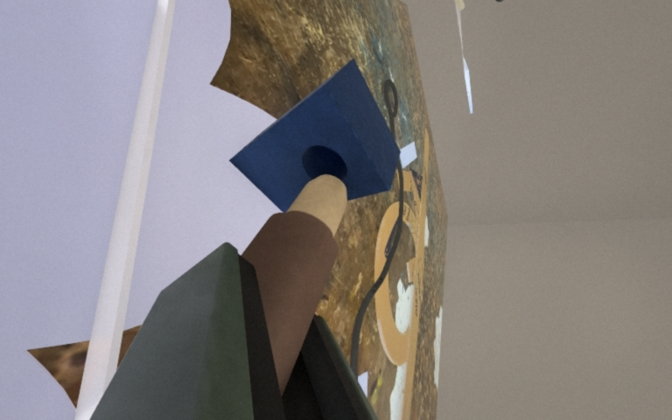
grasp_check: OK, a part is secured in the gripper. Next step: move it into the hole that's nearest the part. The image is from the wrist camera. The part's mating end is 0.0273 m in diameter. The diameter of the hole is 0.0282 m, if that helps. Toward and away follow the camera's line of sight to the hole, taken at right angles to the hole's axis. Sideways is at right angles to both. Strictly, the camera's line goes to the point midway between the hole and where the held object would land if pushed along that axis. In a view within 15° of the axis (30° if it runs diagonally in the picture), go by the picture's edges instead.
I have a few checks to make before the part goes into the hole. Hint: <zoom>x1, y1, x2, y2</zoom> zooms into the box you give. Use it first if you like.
<zoom>180, 50, 470, 340</zoom>
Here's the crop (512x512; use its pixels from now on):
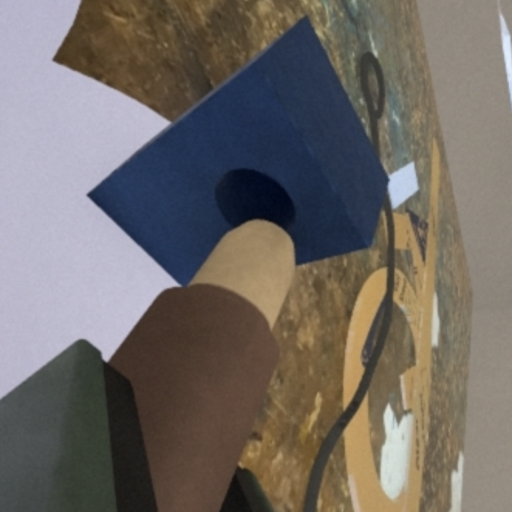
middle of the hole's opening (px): (254, 207)
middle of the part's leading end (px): (267, 240)
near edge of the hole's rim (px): (270, 176)
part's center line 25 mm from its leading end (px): (233, 302)
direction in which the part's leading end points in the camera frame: [0.35, -0.73, 0.59]
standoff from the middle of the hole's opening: 10.5 mm
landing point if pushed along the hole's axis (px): (279, 219)
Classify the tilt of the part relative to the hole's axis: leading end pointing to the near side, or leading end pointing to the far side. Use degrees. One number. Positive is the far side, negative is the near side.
-0.7
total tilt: 0.7°
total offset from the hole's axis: 9.1 mm
